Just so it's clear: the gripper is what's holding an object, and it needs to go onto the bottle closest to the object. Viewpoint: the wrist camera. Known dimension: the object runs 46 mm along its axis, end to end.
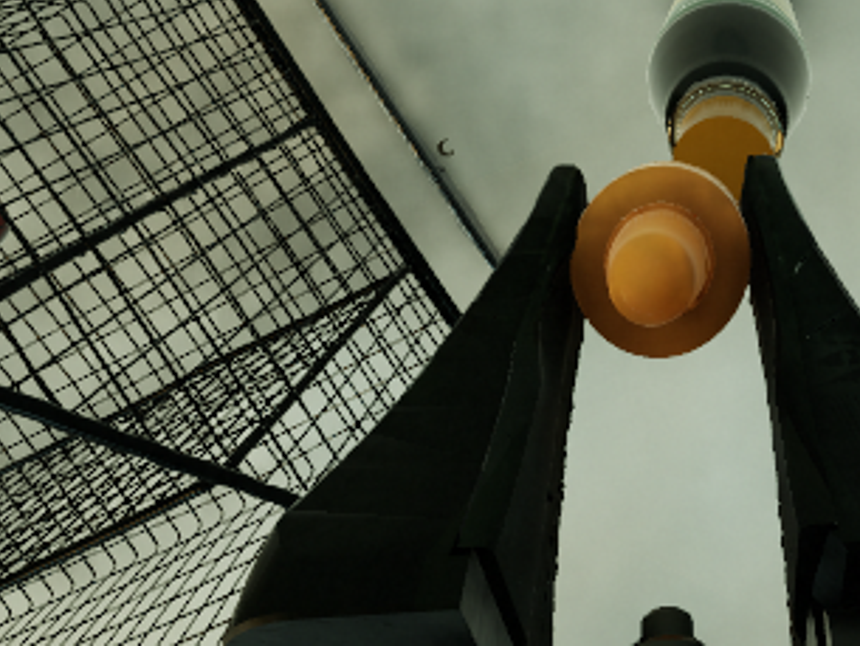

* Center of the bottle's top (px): (723, 165)
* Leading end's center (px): (665, 247)
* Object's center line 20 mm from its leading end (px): (660, 260)
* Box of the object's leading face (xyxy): [581, 161, 748, 339]
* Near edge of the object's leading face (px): (676, 161)
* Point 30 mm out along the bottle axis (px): (719, 228)
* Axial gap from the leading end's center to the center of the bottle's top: 40.8 mm
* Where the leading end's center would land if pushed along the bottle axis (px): (682, 157)
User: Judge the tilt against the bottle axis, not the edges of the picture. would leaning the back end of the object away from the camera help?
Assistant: yes
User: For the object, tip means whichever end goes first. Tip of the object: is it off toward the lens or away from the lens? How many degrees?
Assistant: Away from the lens, 25°
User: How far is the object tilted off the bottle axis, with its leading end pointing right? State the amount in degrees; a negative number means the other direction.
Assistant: -1
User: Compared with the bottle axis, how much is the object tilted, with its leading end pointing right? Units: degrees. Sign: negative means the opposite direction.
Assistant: -1
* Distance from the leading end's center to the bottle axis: 10.2 mm
